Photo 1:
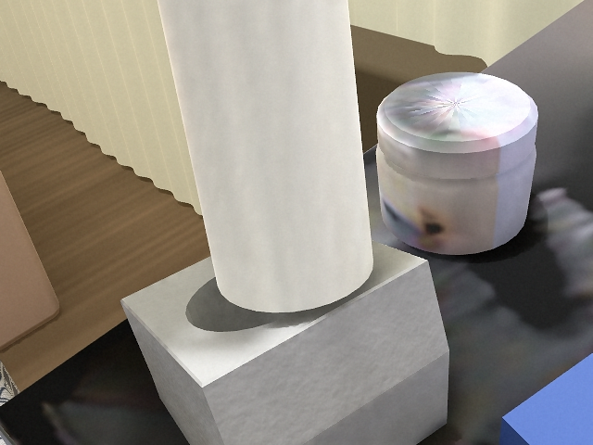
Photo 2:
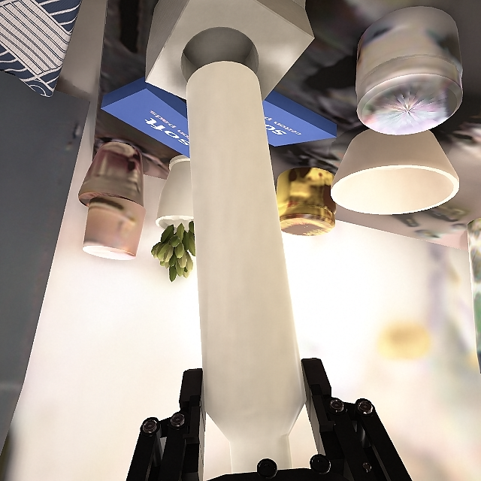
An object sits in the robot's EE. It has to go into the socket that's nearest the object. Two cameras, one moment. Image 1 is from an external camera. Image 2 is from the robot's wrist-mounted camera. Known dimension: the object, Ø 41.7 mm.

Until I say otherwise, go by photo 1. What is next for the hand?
Tilt the object's tail end 8° to the left and 5° away from the viewer, pivoting on its leading end. Shift the object 0.0107 m to the left and 0.0067 m away from the viewer. Then push it straight in.
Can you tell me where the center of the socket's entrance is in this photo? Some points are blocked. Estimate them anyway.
(259, 288)
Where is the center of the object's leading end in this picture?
(294, 268)
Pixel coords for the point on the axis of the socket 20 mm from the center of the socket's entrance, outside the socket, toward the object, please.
(237, 223)
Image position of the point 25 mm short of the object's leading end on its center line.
(281, 182)
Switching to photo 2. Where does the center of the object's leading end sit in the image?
(222, 90)
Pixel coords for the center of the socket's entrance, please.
(220, 64)
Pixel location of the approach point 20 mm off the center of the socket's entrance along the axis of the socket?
(222, 88)
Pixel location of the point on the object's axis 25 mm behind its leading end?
(226, 125)
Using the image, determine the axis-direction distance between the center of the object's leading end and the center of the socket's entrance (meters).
0.0052
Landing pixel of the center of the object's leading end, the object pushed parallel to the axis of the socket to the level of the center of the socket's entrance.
(222, 84)
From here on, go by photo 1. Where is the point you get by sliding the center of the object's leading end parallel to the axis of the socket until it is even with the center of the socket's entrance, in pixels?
(300, 285)
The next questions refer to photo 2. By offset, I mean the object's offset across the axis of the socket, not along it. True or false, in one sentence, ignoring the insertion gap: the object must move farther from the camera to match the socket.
False, it must not move farther from the camera.
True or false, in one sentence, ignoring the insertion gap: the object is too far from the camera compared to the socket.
True, it is too far from the camera.
